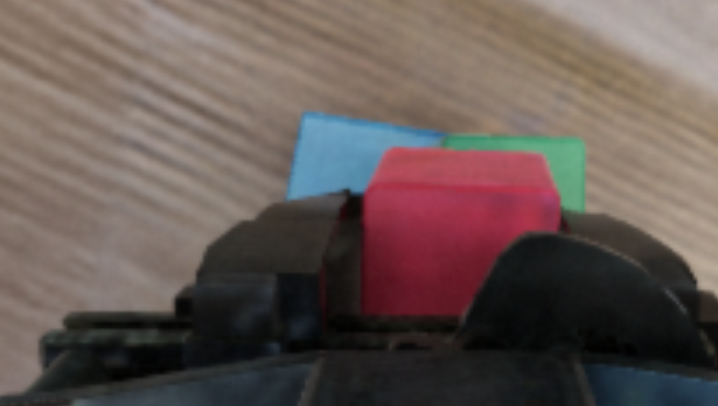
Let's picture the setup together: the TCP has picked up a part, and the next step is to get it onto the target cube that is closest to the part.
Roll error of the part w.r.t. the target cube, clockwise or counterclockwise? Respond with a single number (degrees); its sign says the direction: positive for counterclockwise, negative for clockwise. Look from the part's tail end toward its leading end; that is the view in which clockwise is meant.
-2

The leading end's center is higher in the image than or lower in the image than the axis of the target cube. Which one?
Lower

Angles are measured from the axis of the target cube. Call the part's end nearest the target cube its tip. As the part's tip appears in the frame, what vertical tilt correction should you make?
Tip tilted down

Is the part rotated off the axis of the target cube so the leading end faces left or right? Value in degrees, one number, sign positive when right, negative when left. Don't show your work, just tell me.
+9

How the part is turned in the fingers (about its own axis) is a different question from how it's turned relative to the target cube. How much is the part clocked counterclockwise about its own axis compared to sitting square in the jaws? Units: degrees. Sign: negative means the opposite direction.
-2

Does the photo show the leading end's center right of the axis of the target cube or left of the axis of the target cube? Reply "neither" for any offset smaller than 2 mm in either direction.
Left

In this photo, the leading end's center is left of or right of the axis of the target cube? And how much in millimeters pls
Left, 12.2 mm

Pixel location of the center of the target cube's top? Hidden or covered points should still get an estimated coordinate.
(514, 209)

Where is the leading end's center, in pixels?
(460, 228)

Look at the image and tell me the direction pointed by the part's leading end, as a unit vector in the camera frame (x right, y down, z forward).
[-0.05, -0.19, 0.98]

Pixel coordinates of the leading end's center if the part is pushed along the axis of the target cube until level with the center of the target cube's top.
(453, 228)
